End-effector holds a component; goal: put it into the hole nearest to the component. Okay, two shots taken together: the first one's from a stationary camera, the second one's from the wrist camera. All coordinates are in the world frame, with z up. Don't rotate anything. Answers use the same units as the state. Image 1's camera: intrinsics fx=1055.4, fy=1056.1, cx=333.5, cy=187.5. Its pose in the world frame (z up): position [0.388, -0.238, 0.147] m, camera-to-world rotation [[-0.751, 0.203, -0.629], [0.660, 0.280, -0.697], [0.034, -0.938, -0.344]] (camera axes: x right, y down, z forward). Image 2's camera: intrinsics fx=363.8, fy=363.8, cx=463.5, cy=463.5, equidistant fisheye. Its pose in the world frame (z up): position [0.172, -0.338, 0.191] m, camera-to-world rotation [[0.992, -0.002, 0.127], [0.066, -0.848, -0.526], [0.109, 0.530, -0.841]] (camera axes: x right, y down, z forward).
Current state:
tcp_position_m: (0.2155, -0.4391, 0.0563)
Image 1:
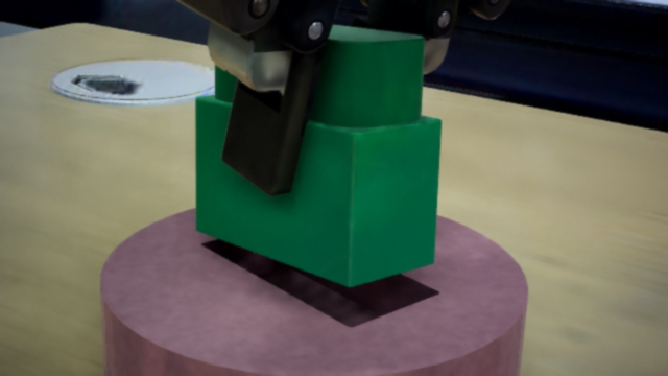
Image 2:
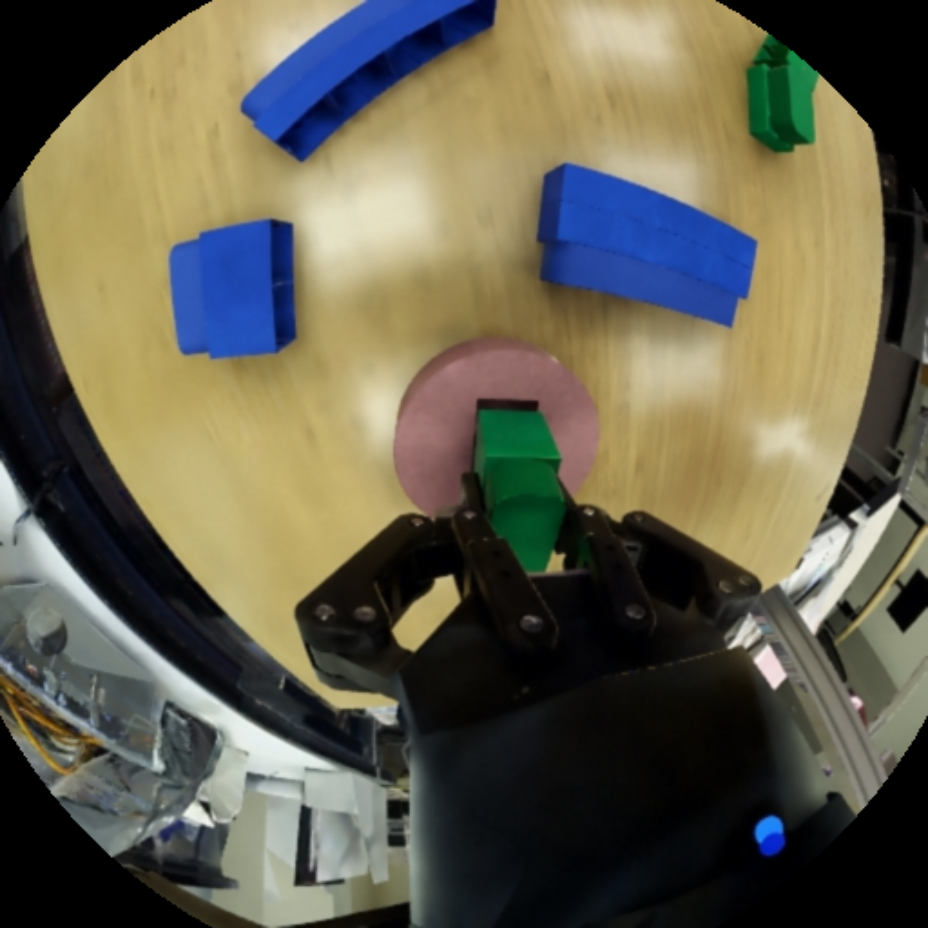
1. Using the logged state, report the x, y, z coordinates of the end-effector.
(0.2155, -0.4391, 0.0563)
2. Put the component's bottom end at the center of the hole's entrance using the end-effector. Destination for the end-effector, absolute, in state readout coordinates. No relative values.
(0.2149, -0.4373, 0.0505)
